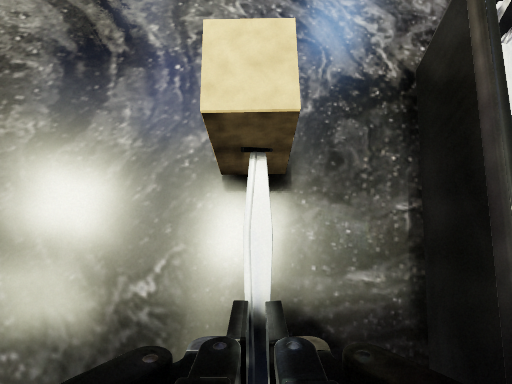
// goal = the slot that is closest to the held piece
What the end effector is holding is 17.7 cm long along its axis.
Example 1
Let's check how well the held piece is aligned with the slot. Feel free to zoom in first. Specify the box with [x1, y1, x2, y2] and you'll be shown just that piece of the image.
[200, 100, 320, 220]
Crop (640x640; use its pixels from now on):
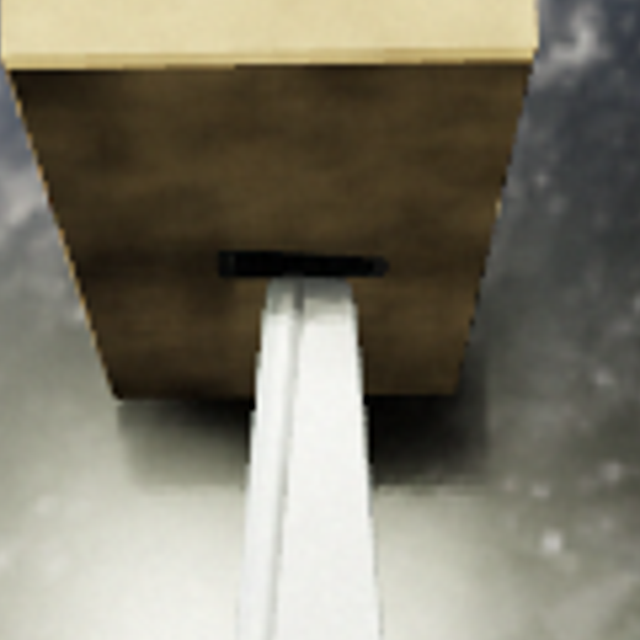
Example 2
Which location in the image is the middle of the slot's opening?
(302, 264)
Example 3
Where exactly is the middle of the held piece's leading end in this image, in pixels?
(310, 277)
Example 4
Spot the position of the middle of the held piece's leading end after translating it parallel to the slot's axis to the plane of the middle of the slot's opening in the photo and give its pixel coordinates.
(309, 268)
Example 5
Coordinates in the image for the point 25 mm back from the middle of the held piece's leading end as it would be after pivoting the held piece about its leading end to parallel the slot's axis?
(315, 567)
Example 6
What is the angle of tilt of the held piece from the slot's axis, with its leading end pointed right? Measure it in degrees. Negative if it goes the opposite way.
1
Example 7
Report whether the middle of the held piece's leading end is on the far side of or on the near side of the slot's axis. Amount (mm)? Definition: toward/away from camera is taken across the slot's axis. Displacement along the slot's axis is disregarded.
Far side, 0.8 mm
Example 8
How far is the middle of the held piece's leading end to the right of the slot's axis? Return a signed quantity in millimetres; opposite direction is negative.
0.6
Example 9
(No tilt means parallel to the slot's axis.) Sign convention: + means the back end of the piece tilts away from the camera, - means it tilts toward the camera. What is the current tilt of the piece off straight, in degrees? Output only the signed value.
+9
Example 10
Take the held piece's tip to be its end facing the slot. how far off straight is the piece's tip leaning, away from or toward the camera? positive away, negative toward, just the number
-9°
